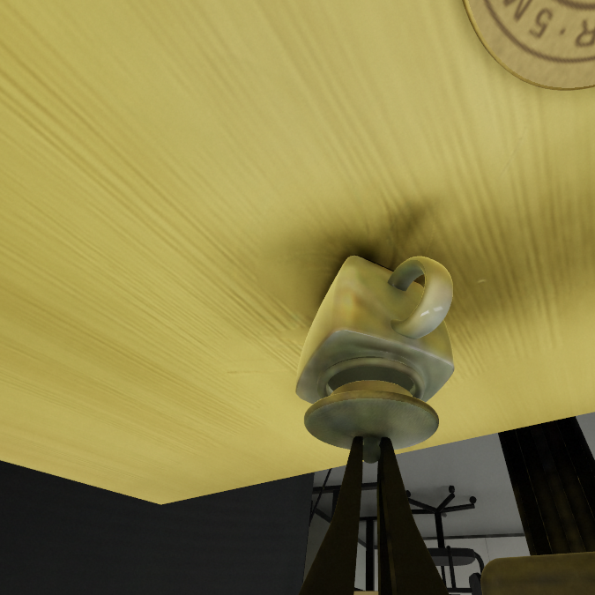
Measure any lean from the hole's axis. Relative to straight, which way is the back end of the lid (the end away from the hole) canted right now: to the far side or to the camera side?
Far side
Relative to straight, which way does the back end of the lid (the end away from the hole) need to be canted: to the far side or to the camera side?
Camera side
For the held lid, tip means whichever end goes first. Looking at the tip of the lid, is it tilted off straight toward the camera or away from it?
Toward
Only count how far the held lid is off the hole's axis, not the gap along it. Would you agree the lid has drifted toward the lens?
Yes
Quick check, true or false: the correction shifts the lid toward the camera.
False
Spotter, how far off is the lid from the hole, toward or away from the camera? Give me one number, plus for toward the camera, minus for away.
+1.7 mm
